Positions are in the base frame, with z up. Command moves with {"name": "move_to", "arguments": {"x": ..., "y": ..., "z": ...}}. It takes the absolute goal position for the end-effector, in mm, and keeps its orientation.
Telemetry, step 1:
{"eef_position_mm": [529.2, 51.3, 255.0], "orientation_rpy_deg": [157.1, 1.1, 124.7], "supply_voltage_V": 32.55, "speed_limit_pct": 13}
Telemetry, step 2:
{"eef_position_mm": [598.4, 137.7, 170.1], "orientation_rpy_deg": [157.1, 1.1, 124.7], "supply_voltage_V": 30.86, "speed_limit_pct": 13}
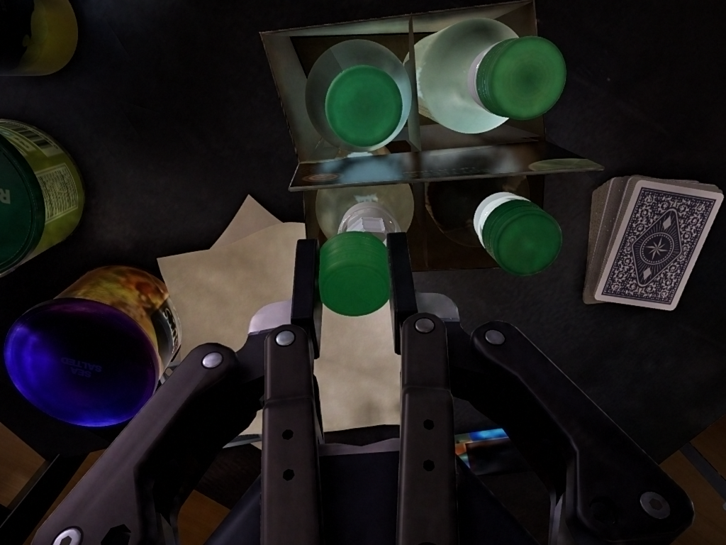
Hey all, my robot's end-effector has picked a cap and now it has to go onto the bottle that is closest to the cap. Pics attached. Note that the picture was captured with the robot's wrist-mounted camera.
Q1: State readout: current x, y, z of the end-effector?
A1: [598.4, 137.7, 170.1]

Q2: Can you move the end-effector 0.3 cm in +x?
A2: {"name": "move_to", "arguments": {"x": 601.4, "y": 137.7, "z": 170.1}}

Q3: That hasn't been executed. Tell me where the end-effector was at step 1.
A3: [529.2, 51.3, 255.0]
